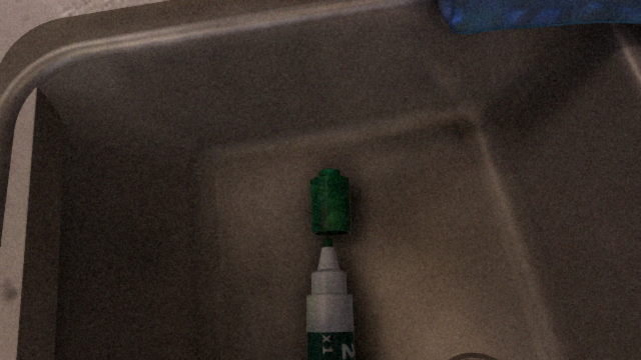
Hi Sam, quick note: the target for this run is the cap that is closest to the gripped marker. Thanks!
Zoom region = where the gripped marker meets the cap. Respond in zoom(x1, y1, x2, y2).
zoom(270, 220, 380, 330)
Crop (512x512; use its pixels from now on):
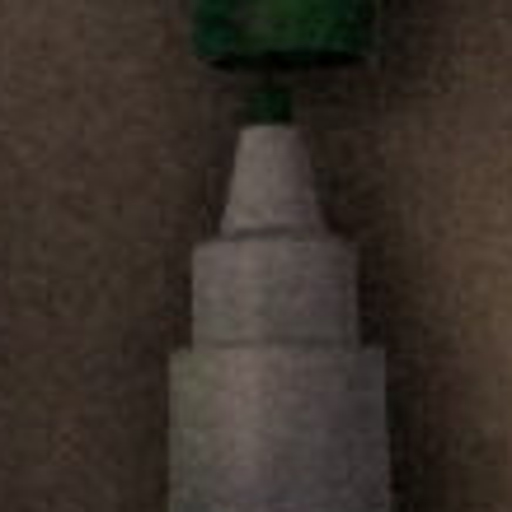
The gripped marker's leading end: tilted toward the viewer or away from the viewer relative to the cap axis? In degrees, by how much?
6.6° away
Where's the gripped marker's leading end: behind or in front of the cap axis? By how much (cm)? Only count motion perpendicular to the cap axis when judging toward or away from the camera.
Hard to tell from this view: probably between 1.50 cm in front and 0.10 cm in front. A closer look or another angle would help.
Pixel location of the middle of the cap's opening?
(287, 61)
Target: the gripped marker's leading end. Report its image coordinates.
(269, 88)
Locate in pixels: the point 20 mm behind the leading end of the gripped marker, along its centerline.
(275, 326)
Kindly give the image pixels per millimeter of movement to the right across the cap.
11.2
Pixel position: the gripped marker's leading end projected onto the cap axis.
(288, 91)
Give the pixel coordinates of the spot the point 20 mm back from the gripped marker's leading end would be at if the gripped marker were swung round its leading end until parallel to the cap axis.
(277, 327)
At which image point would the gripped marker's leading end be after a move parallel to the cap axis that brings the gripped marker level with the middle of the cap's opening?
(268, 58)
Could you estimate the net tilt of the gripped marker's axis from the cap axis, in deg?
6.7
